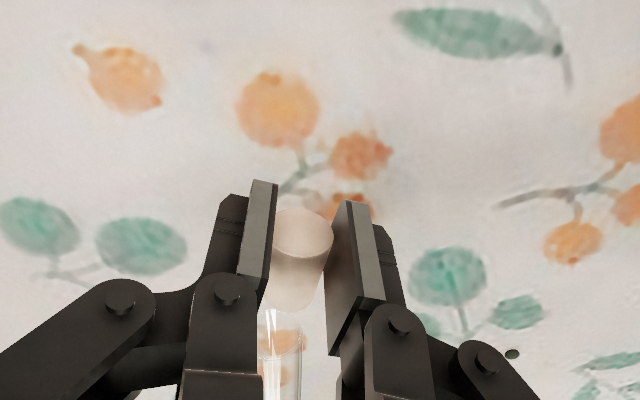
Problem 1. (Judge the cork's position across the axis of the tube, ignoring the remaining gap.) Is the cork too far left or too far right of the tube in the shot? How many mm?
Right, 5 mm
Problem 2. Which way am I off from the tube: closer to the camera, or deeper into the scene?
Deeper into the scene.
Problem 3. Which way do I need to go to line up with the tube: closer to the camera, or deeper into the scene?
Closer to the camera.
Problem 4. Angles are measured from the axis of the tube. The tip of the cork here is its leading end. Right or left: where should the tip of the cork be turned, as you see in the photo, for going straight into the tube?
right
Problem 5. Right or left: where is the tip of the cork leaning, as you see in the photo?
left
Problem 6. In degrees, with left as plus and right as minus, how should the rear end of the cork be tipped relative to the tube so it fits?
+6°
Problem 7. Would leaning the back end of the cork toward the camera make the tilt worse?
Yes
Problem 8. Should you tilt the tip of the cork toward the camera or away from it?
toward
